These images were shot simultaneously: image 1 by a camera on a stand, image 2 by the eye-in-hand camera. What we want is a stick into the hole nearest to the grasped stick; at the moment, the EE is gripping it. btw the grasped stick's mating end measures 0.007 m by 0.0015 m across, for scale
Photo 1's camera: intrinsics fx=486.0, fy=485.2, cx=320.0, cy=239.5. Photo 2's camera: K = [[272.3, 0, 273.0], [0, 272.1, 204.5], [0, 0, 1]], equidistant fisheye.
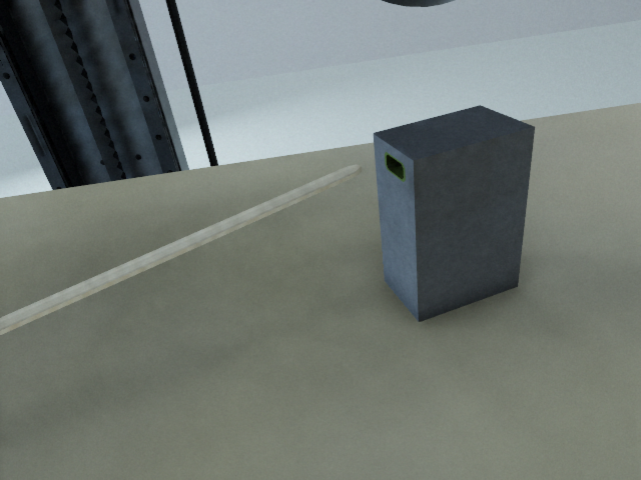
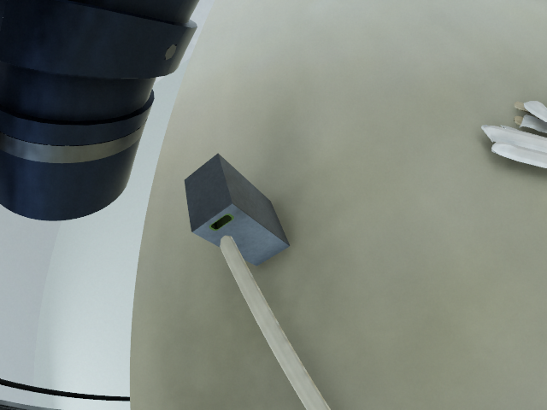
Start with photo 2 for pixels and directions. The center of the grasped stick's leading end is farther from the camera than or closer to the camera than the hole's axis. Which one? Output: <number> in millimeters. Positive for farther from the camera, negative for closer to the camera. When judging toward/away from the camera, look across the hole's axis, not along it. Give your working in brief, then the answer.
Photo 2: leading end at (223, 237), hole at (221, 222)
Photo 1: leading end at (359, 167), hole at (394, 166)
Let g be the gap along the axis, d the offset away from photo 2's camera, and s the offset to the right in photo 2
s ≈ -0.6 mm
In photo 2 it looks 6.3 mm out along the axis: 0.78 g + 0.63 d = 6.3
In photo 1 it looks -2.2 mm across the axis (down is positive): 0.53 d + 0.84 s = -2.2
Solving: g = 10.7 mm, d = -3.2 mm
=> -3.2
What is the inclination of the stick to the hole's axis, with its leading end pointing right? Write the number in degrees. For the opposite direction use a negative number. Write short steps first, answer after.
Leading end at (223, 237)
50 mm back along its center line: (281, 347)
If it were straight, that would be at (258, 356)
The difference has a component of 24.6 px right
At about 3.06 px/mm, that's 24.6 / 3.06 = 8.0 mm
Its tail end leans asin(8.0 / 50) = 9° that way, so its leading end points left
=> -9
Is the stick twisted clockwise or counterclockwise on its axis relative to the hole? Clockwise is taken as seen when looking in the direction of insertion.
counterclockwise
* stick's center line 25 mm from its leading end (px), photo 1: (275, 204)
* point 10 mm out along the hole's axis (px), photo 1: (361, 176)
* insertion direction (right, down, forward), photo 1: [0.93, -0.28, 0.22]
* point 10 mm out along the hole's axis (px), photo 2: (226, 240)
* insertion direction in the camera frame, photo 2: [-0.31, -0.71, 0.63]
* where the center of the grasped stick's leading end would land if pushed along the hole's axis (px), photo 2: (219, 218)
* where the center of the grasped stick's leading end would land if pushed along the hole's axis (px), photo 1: (395, 157)
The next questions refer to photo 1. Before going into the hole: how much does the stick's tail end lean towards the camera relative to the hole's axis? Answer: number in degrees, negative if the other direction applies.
+5
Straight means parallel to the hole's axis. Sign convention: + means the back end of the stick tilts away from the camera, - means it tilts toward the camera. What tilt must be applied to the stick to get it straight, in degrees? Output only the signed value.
+5
